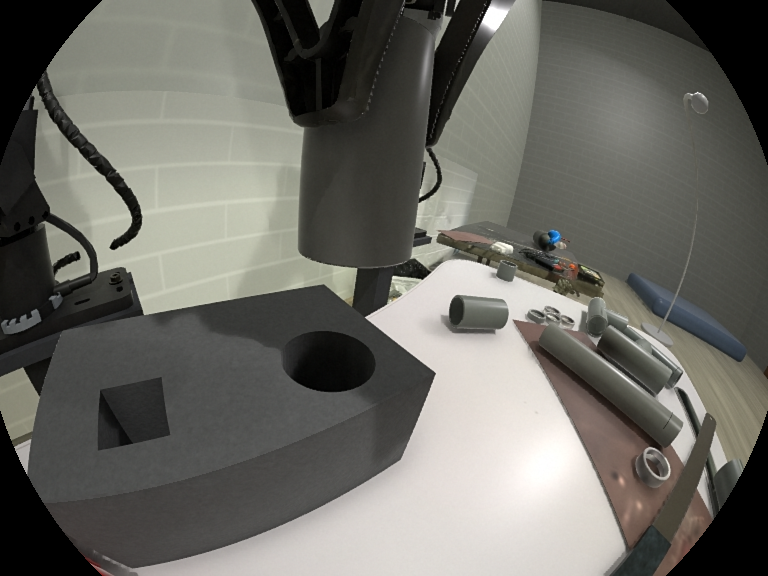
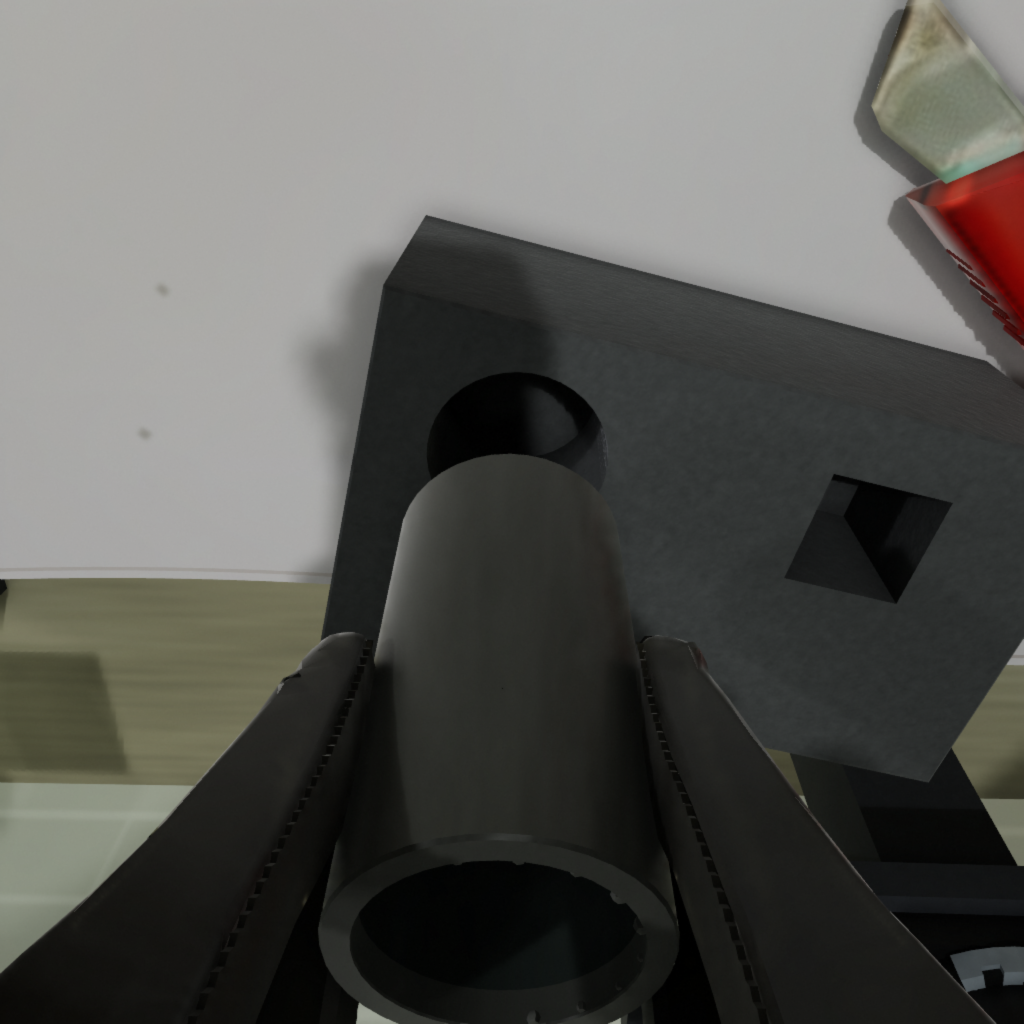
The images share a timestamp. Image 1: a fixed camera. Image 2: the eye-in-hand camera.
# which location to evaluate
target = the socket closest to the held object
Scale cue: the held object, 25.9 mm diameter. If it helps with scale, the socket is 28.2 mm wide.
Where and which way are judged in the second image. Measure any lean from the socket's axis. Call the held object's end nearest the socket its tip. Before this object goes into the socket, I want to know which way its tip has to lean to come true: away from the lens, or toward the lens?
Away from the lens
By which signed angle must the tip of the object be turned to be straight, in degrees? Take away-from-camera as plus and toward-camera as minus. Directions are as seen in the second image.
+4.2°
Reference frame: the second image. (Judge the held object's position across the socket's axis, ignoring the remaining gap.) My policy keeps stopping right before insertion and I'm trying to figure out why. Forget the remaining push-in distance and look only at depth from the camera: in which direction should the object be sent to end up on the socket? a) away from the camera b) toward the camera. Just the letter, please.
a
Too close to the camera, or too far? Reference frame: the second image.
Too close.
